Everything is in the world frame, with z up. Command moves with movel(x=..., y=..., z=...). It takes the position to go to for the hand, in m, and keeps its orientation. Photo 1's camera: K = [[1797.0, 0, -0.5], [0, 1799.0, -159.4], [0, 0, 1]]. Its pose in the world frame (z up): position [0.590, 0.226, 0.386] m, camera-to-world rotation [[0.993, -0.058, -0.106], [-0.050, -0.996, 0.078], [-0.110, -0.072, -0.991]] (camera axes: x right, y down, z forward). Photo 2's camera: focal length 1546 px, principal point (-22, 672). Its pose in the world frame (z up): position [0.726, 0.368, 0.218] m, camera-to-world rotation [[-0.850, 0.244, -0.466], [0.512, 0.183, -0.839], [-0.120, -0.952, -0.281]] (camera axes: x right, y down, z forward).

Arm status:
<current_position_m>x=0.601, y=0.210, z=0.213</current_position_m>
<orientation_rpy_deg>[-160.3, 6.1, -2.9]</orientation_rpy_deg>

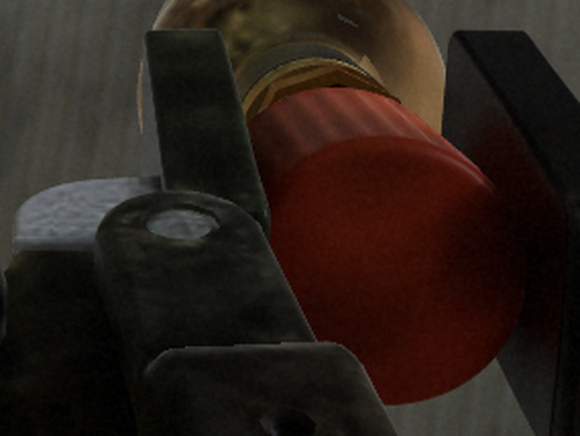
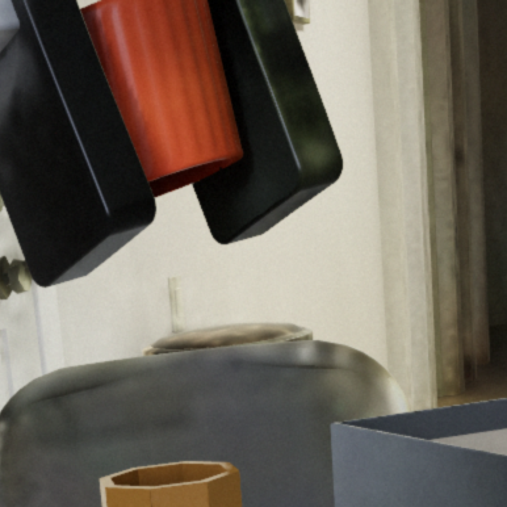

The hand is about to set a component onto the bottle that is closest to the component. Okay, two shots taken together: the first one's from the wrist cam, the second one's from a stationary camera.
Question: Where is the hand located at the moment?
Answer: x=0.601, y=0.210, z=0.213
